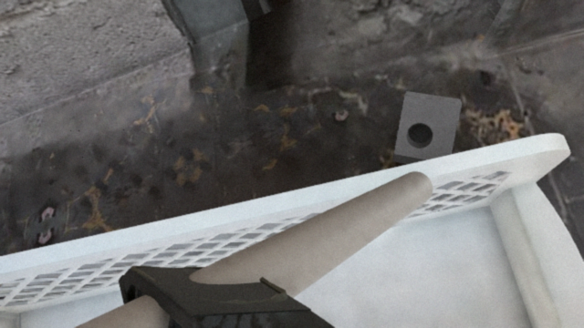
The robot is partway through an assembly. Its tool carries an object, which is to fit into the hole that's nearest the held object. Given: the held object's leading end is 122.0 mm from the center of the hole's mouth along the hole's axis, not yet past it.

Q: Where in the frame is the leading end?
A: (416, 187)
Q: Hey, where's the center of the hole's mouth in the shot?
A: (419, 135)
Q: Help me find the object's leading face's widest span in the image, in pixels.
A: 34 px
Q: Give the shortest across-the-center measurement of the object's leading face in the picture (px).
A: 32 px
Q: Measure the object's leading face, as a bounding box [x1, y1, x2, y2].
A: [399, 171, 433, 204]
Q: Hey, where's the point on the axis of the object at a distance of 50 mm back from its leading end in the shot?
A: (380, 209)
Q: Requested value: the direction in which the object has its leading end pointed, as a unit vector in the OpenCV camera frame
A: [0.48, -0.12, 0.87]
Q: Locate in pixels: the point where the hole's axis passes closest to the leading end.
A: (411, 181)
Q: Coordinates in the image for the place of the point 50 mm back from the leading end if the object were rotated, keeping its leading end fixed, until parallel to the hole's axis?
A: (410, 224)
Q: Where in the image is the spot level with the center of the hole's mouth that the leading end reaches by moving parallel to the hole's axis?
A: (422, 140)
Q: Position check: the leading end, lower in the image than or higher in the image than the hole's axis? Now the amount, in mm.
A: lower, 3 mm
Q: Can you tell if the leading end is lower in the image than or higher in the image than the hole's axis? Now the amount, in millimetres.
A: lower, 3 mm
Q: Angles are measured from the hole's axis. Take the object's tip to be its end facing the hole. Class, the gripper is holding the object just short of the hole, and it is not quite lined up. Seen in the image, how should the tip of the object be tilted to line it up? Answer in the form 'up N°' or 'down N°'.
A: up 5°
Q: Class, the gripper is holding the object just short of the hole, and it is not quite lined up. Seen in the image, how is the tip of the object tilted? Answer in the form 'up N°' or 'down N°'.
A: down 5°
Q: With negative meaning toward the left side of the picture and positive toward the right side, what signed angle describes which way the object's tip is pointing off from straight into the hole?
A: +13°
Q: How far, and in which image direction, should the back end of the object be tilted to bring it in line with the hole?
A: 13° to the right
